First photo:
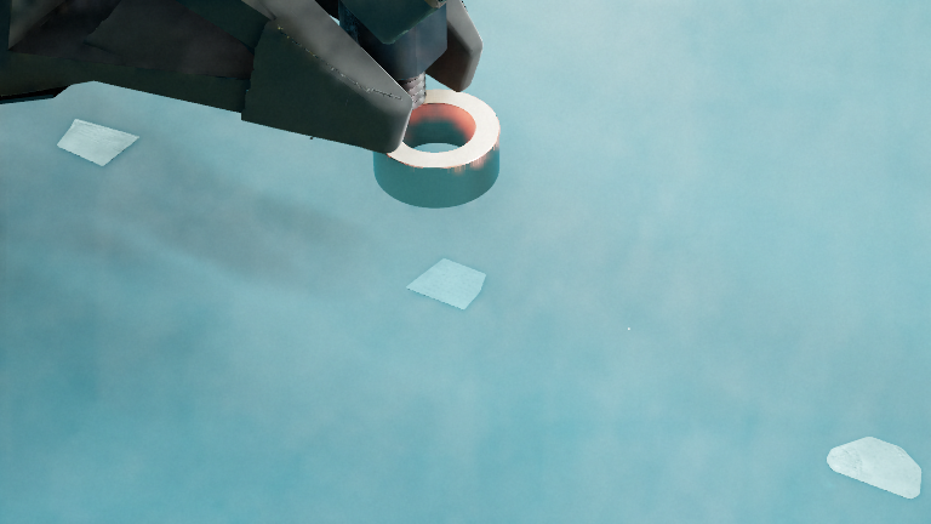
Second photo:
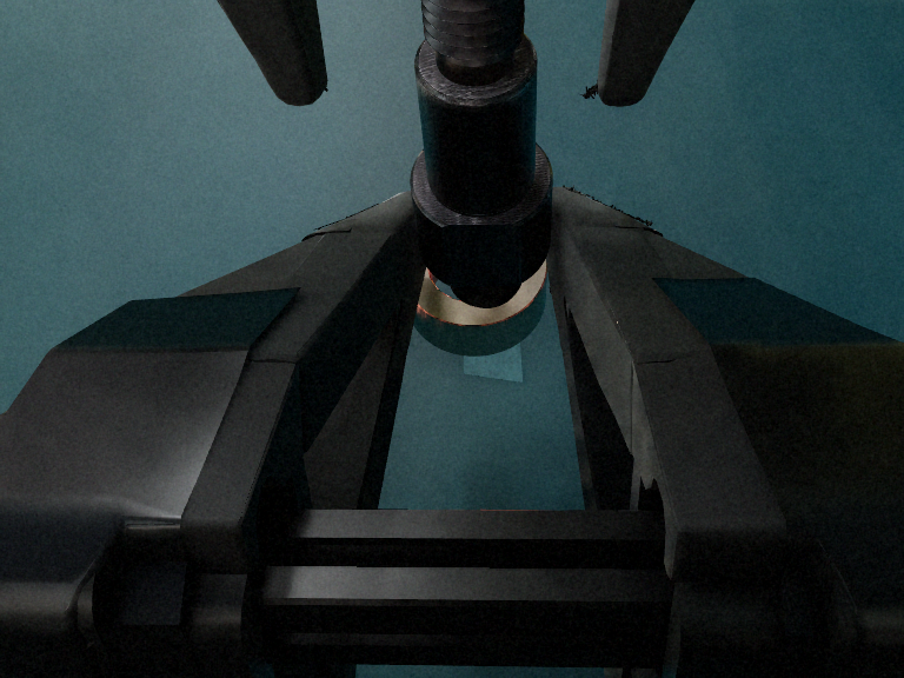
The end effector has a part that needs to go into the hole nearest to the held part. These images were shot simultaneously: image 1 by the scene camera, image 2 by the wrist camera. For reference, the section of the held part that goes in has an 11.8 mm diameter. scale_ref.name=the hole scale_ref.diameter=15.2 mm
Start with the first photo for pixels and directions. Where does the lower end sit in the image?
(397, 99)

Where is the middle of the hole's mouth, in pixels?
(435, 127)

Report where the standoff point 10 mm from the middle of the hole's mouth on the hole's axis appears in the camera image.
(434, 86)

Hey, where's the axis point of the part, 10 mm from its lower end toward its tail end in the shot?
(396, 57)

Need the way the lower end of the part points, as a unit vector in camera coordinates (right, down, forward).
[0.00, 0.74, 0.67]

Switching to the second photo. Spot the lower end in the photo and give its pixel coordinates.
(484, 281)

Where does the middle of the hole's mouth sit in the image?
(473, 263)

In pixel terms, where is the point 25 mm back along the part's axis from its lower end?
(480, 182)

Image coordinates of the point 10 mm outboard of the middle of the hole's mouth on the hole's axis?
(471, 228)

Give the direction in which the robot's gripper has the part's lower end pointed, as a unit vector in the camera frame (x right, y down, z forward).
[0.05, 0.51, 0.86]

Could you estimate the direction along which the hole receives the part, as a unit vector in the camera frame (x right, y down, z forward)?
[0.05, 0.51, 0.86]

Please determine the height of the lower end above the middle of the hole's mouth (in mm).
5.3

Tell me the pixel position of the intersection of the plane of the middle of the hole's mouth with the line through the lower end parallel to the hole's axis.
(485, 299)

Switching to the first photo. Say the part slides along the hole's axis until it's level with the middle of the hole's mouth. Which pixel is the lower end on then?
(398, 121)

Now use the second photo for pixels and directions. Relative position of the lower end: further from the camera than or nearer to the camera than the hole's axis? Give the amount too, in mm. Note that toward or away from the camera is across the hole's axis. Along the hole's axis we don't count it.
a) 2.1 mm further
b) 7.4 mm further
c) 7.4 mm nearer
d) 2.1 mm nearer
c

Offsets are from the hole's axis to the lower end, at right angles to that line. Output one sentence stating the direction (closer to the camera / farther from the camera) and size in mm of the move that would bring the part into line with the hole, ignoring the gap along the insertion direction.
Move it 7.4 mm farther from the camera.

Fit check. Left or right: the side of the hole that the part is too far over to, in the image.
Right

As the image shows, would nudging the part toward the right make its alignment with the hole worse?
Yes

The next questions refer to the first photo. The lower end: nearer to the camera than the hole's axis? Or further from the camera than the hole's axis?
Further

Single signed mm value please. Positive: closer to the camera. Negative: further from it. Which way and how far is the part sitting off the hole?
-2.4
